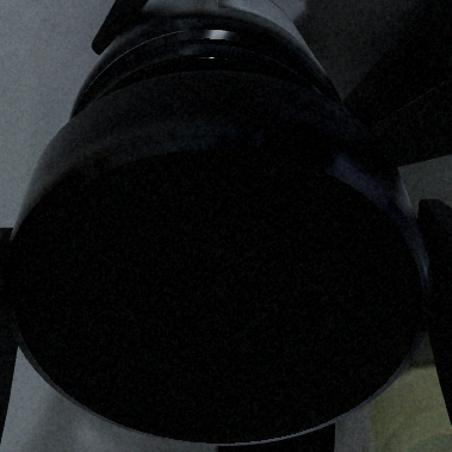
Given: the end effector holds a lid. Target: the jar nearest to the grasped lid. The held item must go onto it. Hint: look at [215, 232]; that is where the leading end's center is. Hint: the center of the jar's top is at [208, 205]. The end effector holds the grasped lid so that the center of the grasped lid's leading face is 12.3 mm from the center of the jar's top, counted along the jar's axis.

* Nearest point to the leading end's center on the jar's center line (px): [208, 237]
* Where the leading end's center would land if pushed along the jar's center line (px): [214, 201]
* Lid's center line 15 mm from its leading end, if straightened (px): [216, 280]

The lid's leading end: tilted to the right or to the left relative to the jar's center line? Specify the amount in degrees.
0 deg

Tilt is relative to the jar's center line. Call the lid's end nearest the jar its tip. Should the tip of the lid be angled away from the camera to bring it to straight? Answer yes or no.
yes

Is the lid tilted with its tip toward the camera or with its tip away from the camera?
It's tilted 17° with its tip toward the camera.

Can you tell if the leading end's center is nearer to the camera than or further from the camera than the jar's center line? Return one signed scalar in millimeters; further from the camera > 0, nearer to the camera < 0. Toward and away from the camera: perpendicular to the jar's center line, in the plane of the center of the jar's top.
-1
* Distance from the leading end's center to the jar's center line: 1 mm
